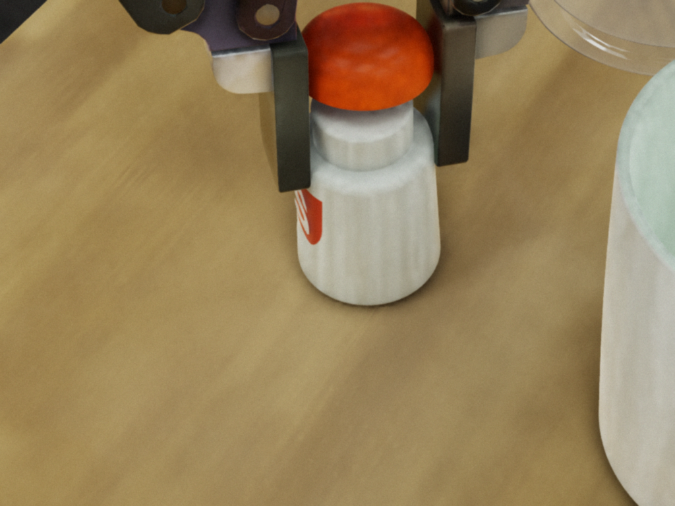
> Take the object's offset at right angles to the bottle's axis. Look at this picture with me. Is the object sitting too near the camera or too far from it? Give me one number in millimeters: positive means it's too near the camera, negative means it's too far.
-4.8 mm

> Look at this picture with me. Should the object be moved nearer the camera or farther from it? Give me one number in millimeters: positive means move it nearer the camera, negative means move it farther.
+4.8 mm

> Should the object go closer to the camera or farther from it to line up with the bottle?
Closer

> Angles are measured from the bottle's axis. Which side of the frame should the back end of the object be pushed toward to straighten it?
Left

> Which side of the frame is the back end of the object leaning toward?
Right

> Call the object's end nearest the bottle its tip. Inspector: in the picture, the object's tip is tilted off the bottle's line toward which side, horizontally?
Left

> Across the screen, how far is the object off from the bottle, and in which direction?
0.8 mm to the right

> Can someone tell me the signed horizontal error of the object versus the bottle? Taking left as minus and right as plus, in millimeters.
+0.8 mm

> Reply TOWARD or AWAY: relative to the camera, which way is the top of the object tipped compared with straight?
AWAY

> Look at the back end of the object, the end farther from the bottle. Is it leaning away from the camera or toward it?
Away
